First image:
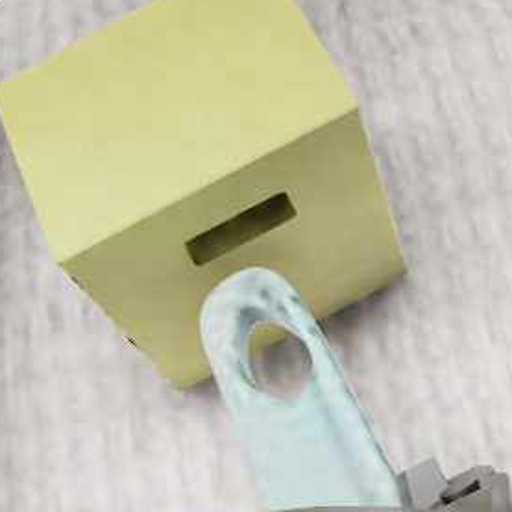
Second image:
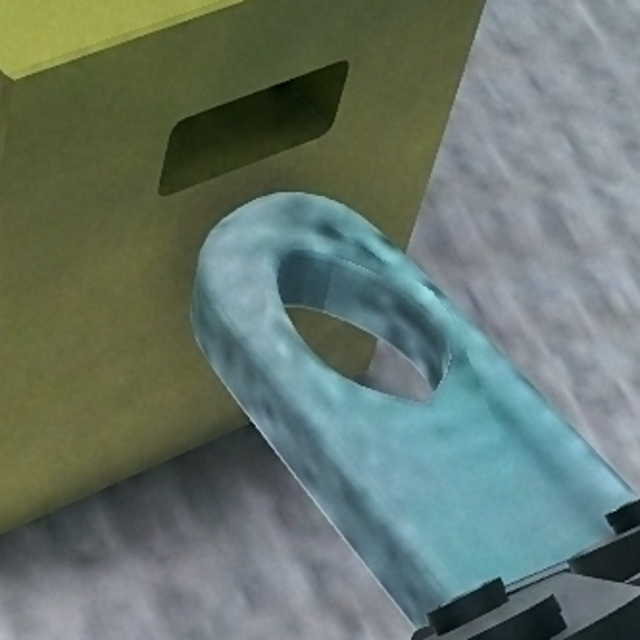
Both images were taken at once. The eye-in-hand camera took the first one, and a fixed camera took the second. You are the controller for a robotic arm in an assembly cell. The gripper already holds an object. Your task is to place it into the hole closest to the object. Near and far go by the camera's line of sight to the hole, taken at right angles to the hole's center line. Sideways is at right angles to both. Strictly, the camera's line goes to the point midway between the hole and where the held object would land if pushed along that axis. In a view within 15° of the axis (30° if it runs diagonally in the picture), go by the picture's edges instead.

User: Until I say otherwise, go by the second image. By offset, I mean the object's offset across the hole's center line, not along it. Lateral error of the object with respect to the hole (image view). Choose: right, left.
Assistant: Left

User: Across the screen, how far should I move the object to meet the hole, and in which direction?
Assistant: 7 mm to the right

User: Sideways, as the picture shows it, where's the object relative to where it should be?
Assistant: Too far left

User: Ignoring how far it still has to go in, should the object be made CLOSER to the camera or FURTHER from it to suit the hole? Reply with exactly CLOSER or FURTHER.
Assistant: CLOSER

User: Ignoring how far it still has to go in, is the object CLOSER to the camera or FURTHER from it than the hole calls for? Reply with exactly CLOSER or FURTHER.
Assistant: FURTHER

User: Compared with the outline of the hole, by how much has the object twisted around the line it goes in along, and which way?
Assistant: Anticlockwise, 3°.

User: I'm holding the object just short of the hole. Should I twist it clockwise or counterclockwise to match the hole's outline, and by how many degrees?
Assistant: Clockwise, 3 degrees.

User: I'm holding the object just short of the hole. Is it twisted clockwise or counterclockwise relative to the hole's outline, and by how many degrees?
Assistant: Counterclockwise, 3 degrees.
